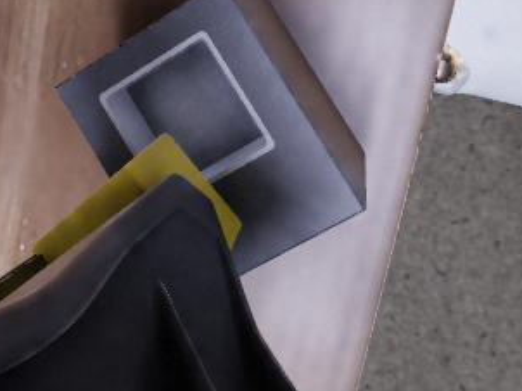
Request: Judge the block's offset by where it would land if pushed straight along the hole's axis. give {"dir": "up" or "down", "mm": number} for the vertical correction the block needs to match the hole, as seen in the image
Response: {"dir": "up", "mm": 18.5}
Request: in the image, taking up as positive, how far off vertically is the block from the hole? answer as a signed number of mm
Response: -18.5 mm
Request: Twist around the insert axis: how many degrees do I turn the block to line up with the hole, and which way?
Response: 9°, clockwise
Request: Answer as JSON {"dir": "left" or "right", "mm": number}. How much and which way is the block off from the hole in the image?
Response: {"dir": "left", "mm": 3.4}
